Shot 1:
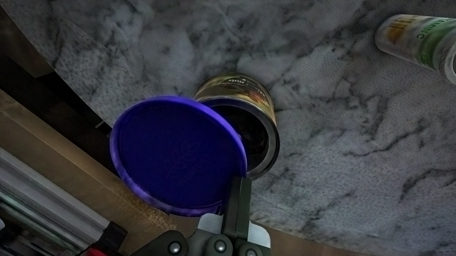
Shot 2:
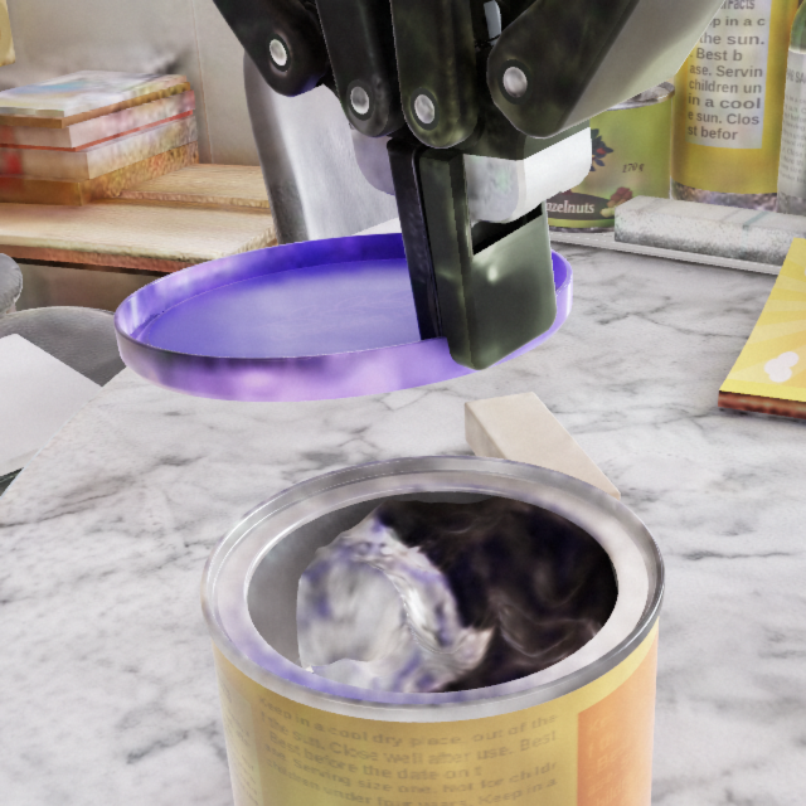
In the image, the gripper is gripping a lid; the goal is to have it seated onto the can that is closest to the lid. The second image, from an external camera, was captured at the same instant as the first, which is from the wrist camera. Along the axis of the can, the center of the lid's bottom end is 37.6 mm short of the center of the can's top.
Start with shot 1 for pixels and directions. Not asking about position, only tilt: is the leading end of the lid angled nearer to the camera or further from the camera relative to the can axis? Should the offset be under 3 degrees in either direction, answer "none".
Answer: none
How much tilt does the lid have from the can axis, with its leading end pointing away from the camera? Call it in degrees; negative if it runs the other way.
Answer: +1
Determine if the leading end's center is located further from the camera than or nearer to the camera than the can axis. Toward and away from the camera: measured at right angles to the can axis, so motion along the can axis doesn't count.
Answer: nearer
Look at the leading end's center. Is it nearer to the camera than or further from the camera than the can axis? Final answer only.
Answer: nearer
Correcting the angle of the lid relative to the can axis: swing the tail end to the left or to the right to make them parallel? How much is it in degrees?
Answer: right, 5 degrees
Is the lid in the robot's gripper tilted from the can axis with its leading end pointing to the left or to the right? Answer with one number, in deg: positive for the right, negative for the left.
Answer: +5
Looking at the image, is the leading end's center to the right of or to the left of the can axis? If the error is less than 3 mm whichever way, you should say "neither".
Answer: left
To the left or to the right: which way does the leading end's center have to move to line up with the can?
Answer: right
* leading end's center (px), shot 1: (180, 159)
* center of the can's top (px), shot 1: (225, 146)
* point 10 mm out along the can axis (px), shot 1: (224, 153)
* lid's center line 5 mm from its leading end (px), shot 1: (177, 163)
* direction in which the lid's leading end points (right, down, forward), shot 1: [0.18, -0.45, 0.87]
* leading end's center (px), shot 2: (347, 326)
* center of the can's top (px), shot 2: (430, 558)
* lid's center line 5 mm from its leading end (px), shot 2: (344, 301)
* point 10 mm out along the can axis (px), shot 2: (428, 512)
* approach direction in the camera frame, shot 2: [0.05, 0.91, 0.41]
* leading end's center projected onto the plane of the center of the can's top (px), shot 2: (361, 497)
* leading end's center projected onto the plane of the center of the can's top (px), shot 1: (194, 129)
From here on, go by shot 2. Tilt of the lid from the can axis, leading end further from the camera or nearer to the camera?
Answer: nearer
